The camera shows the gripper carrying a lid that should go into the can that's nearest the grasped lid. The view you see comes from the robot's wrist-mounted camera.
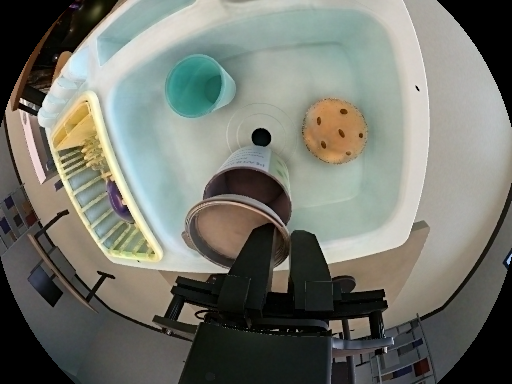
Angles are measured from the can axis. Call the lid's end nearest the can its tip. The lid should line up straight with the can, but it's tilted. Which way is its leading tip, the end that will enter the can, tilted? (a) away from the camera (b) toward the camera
b
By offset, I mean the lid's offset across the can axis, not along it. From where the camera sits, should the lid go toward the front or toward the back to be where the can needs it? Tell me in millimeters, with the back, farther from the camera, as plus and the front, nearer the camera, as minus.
-5.6 mm
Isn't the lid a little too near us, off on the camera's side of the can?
No
